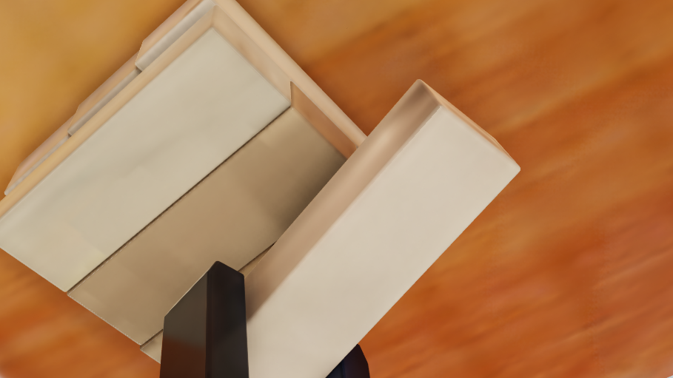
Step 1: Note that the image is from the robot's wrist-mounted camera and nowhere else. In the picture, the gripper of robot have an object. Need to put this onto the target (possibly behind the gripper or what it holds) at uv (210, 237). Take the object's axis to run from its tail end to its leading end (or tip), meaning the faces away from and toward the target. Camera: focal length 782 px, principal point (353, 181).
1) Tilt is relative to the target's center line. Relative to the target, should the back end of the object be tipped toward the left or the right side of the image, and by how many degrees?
Toward the left side, 7.3 degrees

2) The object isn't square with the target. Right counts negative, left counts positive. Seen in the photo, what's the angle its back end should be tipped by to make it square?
7.3°

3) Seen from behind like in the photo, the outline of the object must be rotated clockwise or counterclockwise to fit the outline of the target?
clockwise

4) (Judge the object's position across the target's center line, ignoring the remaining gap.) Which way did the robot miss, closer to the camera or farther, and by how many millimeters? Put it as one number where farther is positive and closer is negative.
-9.2 mm

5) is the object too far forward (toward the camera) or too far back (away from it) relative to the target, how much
too far forward, 9.2 mm

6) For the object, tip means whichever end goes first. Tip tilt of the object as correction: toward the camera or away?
As correction, the tip should be tilted 3.1° toward the camera.

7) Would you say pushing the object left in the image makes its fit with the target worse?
No

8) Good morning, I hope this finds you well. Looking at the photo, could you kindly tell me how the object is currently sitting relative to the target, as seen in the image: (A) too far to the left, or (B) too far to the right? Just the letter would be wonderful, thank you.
B
